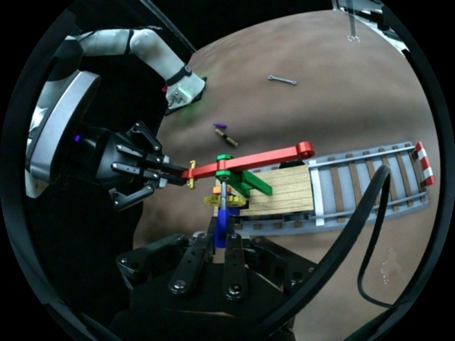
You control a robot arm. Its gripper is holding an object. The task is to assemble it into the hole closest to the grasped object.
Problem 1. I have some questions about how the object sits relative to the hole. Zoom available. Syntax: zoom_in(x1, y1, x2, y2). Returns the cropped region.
zoom_in(180, 120, 280, 220)
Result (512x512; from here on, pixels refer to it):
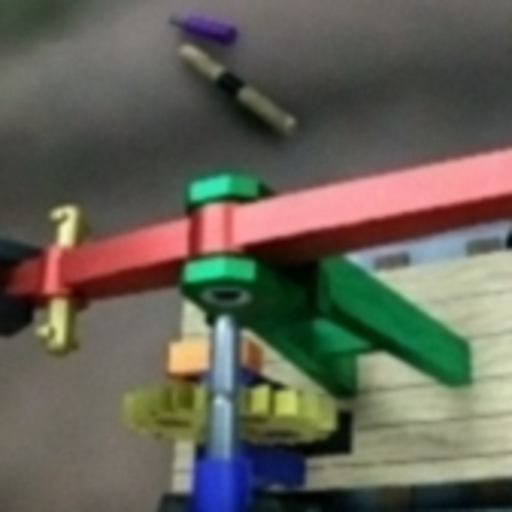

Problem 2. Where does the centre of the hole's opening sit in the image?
(226, 296)

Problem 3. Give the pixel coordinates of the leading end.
(226, 318)

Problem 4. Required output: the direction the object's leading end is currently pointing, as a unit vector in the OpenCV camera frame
[0.02, -0.94, 0.35]

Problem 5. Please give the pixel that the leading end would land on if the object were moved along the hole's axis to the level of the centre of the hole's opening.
(227, 283)

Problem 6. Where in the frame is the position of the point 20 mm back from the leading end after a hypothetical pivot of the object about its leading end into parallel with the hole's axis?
(222, 408)

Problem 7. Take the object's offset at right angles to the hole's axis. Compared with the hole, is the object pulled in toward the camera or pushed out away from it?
Pulled in

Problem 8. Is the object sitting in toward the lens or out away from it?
in
